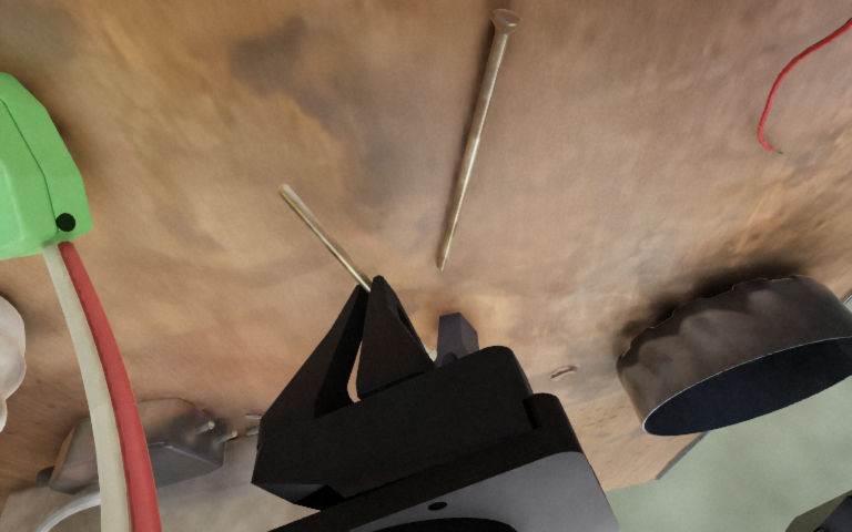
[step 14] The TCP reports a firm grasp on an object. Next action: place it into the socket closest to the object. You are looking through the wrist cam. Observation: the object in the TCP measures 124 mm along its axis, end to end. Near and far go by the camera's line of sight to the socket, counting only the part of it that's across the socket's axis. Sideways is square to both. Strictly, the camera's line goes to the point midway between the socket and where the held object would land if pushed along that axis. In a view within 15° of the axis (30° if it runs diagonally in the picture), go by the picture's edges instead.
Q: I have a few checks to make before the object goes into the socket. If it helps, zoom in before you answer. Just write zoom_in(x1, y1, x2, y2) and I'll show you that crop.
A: zoom_in(390, 320, 510, 440)
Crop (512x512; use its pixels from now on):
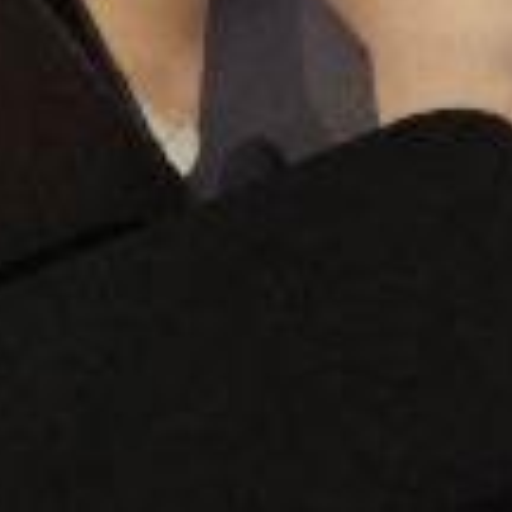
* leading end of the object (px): (169, 151)
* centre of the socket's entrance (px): (252, 174)
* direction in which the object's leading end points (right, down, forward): [0.38, 0.57, 0.73]
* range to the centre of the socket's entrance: 23.9 cm
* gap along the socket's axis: 11 mm
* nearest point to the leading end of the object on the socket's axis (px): (217, 143)
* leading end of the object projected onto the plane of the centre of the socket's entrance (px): (205, 182)

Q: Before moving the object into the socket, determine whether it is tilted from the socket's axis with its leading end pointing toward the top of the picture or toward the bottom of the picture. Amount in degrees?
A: Unclear from this view: somewhere between 15° up and 14° down. A closer look or another angle would help.

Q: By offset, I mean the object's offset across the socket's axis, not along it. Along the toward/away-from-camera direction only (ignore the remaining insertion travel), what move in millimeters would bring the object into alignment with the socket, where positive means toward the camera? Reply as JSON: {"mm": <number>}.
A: {"mm": 4}

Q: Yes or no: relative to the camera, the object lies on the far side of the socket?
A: Yes

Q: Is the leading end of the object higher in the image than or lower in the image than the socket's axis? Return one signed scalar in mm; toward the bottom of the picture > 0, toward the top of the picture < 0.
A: 4

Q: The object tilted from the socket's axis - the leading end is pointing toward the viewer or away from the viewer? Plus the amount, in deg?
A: Can't tell exactly from this view: probably between 10° toward and 19° away. A closer look or another angle would help.
